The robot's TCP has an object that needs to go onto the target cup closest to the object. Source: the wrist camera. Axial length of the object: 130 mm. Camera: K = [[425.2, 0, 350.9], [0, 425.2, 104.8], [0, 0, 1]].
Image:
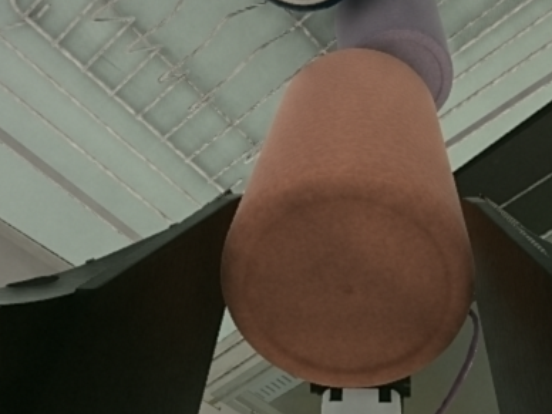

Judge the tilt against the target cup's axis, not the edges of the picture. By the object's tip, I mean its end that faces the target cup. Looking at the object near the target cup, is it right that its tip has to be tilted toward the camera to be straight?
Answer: Yes
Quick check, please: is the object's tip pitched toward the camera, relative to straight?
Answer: No
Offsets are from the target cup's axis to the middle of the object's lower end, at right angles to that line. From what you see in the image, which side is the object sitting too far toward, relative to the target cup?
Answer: The left
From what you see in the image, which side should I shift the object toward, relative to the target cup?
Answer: The right
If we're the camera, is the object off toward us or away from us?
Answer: away from us
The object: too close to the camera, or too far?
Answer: Too far
